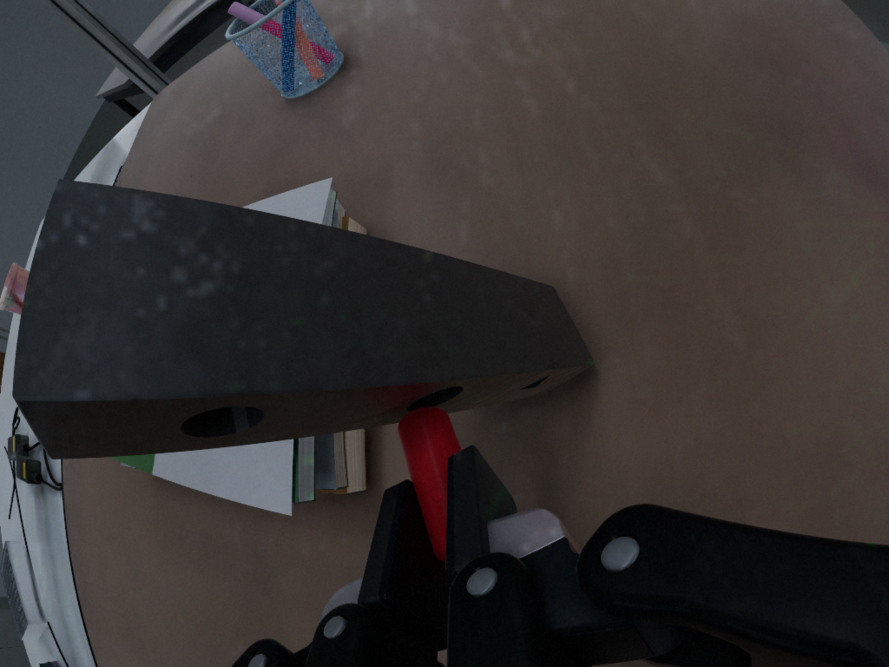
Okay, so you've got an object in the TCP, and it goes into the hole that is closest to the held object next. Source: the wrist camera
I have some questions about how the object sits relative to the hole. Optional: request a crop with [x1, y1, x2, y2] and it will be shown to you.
[330, 360, 490, 520]
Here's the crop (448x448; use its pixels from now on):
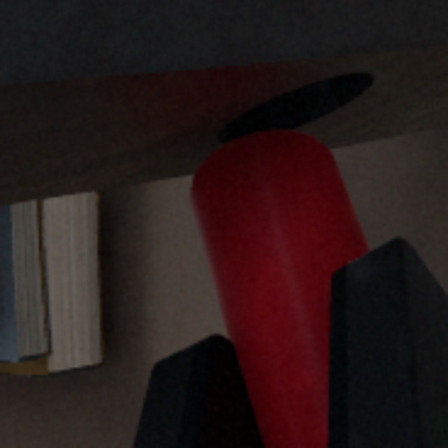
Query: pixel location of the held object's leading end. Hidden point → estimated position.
[258, 170]
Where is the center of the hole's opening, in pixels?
[296, 109]
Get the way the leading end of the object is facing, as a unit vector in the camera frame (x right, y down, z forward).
[-0.29, -0.64, 0.71]
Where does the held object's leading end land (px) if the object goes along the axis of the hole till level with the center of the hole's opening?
[243, 130]
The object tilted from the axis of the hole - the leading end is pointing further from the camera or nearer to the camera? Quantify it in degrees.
24° further
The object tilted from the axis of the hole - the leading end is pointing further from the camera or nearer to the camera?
Further
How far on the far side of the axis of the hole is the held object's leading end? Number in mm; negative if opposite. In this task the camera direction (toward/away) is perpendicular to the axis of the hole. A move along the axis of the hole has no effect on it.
+0.1
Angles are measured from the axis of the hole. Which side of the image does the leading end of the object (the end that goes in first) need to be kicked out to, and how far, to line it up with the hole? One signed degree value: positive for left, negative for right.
2°
